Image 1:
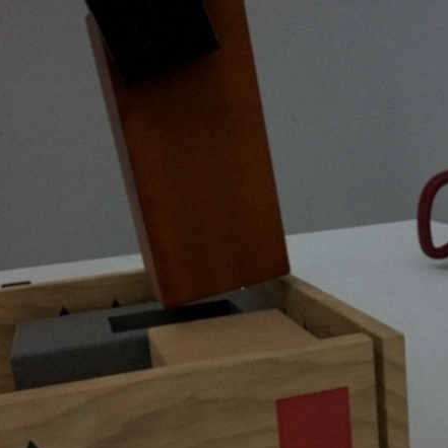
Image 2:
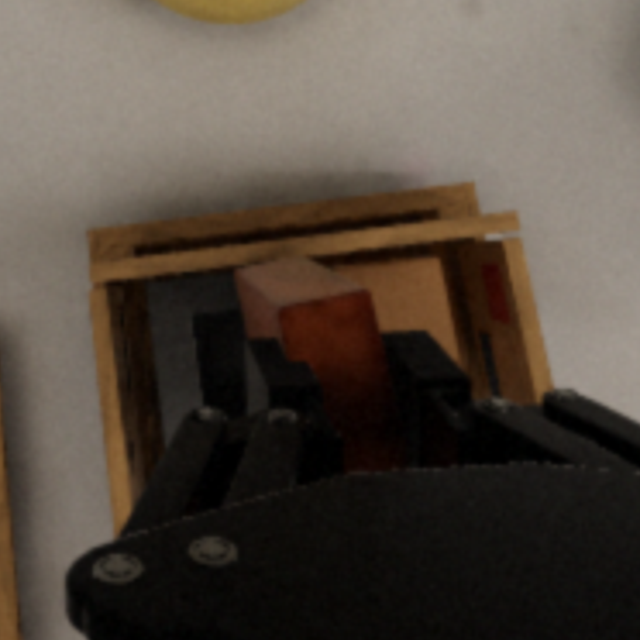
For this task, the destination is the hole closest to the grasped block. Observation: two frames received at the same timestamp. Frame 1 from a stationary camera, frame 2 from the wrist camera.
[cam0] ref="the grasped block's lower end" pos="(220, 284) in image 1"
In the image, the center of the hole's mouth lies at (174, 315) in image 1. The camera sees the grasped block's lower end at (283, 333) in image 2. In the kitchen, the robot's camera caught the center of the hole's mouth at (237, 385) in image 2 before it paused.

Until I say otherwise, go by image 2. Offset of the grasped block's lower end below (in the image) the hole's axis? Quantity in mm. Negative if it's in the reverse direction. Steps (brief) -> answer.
Leading end at (283, 333), hole at (237, 385)
Gap along the axis ≈ 7.9 mm
Pushed straight in, it lands at (281, 331)
Its miss has a component of 54.1 px toward the top of the picture
Scale that way ≈ 5.14 px/mm
Offset = 54.1 / 5.14 = 10.5 mm
Answer: -10.5
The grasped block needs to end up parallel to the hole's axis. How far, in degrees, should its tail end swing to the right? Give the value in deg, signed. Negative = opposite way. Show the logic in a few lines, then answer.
Leading end at (283, 333)
50 mm back along its center line: (333, 382)
If it were straight, that would be at (306, 348)
The difference has a component of 25.8 px to the right
At about 6.3 px/mm, that's 25.8 / 6.3 = 4.1 mm
Its tail end leans asin(4.1 / 50) = 5° that way, so its leading end points to the left
Answer: -5
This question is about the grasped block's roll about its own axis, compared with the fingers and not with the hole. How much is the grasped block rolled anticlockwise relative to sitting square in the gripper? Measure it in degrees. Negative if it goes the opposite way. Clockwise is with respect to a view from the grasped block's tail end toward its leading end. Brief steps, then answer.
Across its leading end, its midline runs from (247, 340) to (319, 325)
Square in the fingers, that would run from (246, 334) to (320, 331)
So it's rolled about 9° anticlockwise
Answer: 9
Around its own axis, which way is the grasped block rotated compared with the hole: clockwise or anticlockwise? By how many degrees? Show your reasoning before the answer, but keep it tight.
Across its leading end, its midline runs from (247, 340) to (319, 325)
Matched to the hole, that would run from (247, 337) to (320, 328)
So it's rolled about 4° anticlockwise
Answer: Anticlockwise, 4°
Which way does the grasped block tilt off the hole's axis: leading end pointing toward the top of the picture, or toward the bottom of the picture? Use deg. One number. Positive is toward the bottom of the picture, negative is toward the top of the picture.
-6
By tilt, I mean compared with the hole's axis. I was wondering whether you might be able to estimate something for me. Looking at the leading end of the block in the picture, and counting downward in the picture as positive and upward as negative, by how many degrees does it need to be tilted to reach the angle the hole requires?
+6°
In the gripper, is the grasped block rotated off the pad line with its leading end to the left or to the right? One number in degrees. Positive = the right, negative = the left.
2
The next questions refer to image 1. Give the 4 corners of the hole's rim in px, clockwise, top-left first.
(107, 317), (228, 298), (244, 312), (112, 333)
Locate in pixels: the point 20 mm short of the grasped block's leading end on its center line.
(201, 195)
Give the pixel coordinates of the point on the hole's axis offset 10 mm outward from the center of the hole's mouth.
(169, 272)
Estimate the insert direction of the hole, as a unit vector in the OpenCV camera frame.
[0.09, 0.97, 0.22]
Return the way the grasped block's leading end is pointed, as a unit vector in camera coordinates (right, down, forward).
[0.18, 0.93, 0.31]
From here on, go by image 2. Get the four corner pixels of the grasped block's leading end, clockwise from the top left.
(232, 269), (303, 254), (336, 398), (263, 414)
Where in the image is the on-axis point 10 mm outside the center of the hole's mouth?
(239, 389)
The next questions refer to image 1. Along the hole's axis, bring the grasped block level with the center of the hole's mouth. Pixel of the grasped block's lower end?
(223, 319)
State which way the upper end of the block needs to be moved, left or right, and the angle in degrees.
Right, 6 degrees
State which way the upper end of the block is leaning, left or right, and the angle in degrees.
Left, 6 degrees
